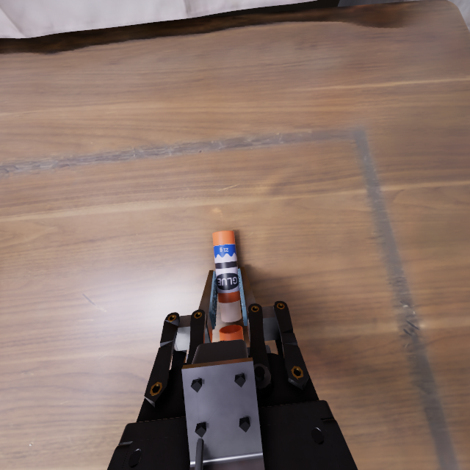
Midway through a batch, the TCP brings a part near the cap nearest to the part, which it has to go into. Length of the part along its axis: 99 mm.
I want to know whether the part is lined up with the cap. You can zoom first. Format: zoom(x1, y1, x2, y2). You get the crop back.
zoom(180, 240, 310, 370)
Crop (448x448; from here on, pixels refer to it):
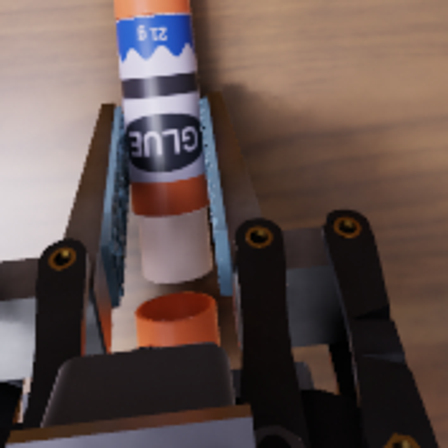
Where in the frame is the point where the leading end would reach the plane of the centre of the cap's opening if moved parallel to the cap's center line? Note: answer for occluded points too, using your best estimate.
[181, 303]
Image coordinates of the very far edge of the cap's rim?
[174, 294]
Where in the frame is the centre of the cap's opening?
[175, 306]
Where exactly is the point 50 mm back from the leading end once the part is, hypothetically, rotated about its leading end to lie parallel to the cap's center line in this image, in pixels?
[162, 114]
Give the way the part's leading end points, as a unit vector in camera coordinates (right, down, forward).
[0.10, 0.99, -0.13]
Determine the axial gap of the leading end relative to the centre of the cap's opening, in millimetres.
10 mm
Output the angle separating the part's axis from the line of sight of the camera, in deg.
71.5 degrees
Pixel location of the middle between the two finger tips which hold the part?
[164, 131]
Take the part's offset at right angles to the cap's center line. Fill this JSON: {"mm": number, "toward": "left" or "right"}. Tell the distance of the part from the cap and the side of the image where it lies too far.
{"mm": 2, "toward": "right"}
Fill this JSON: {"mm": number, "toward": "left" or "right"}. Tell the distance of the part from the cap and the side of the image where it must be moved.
{"mm": 2, "toward": "left"}
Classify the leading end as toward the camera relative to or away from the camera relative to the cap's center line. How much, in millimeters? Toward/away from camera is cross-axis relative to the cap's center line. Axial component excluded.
Can't tell exactly from this view: somewhere between 4 mm toward and 6 mm away. A closer look or another angle would help.
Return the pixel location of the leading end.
[178, 269]
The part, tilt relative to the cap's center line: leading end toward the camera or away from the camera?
away
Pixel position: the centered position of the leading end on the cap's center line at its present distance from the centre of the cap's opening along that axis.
[172, 271]
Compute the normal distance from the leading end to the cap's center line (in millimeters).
3 mm
